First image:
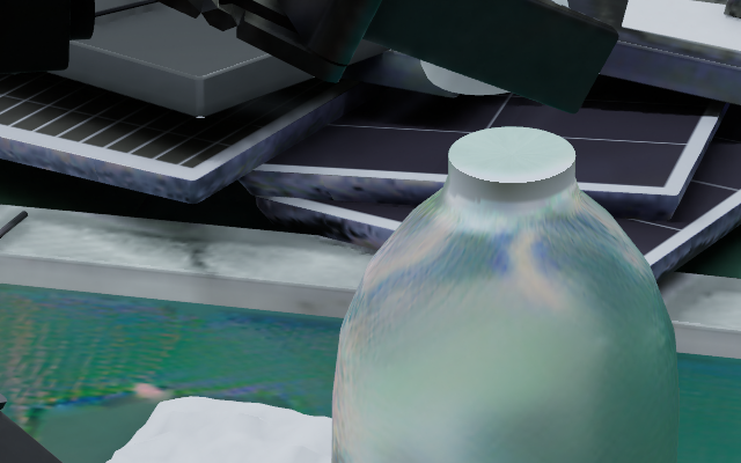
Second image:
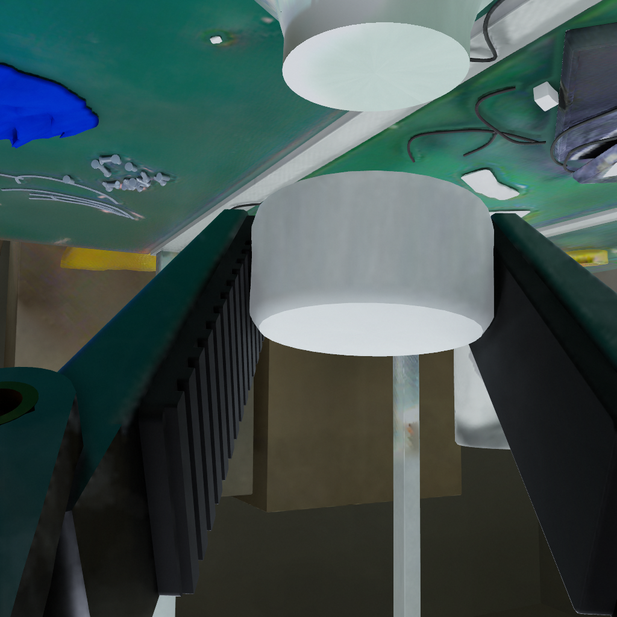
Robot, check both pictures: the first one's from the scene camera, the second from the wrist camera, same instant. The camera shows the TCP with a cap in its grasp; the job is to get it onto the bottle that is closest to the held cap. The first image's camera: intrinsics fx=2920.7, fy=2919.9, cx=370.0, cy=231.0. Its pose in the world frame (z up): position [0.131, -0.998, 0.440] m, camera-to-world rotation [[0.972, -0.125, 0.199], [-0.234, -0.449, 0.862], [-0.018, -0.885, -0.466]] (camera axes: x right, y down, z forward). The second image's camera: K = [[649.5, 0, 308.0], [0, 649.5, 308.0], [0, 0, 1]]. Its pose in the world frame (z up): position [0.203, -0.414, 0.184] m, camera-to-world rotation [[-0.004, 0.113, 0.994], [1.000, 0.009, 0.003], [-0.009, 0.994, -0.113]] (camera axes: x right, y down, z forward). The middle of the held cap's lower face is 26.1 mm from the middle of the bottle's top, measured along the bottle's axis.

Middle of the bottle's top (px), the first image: x=511, y=154
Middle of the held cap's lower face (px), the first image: x=498, y=56
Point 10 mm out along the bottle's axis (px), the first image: x=512, y=116
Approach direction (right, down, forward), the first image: [0.02, 0.88, 0.47]
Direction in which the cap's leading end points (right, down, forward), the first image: [0.17, 0.84, 0.52]
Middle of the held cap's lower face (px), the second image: x=370, y=225
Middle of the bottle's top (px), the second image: x=374, y=73
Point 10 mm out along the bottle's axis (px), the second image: x=374, y=132
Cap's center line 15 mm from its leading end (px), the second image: x=369, y=320
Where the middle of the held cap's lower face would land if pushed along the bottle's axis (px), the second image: x=370, y=62
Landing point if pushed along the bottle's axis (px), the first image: x=498, y=158
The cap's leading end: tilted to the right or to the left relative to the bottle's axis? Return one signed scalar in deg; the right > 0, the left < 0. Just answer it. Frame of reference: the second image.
1
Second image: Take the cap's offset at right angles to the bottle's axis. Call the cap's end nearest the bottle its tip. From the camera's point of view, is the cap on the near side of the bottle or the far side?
The near side.
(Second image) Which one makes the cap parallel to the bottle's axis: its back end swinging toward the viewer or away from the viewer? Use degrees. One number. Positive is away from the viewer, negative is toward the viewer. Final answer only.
9
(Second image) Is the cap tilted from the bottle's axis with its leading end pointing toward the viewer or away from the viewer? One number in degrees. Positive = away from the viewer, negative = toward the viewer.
9
